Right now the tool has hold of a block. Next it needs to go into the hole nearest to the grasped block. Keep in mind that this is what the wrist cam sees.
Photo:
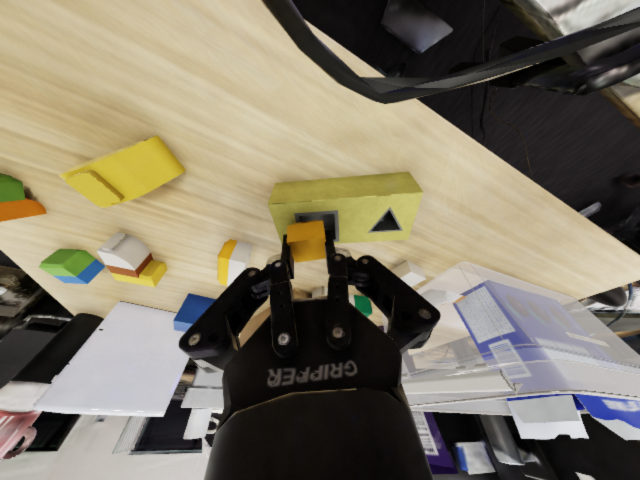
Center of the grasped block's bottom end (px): (307, 230)
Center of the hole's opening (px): (318, 228)
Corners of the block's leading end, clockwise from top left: (290, 223), (319, 219), (322, 237), (297, 241)
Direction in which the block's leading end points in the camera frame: [-0.09, -0.78, 0.62]
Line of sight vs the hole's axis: 41.5°
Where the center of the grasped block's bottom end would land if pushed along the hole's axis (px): (307, 228)
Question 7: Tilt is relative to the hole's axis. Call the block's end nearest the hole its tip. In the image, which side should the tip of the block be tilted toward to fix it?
Right
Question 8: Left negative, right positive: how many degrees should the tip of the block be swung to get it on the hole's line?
6.5°
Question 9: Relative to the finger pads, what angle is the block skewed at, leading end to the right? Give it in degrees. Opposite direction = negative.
0.3
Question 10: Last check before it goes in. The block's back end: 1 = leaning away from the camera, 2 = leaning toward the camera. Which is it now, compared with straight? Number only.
1
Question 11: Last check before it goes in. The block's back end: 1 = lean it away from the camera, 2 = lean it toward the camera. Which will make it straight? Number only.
2
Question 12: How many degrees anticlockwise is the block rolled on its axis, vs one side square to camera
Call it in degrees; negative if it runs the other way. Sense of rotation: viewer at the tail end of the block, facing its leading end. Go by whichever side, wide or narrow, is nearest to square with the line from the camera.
7.0
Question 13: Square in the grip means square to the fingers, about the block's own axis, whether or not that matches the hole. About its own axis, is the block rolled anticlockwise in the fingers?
Yes
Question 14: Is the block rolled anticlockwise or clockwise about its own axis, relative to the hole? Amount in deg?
Anticlockwise, 1.1°
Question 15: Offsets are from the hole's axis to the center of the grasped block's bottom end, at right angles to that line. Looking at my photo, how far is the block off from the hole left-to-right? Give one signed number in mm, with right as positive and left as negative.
-10 mm
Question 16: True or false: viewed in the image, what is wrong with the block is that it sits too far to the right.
False
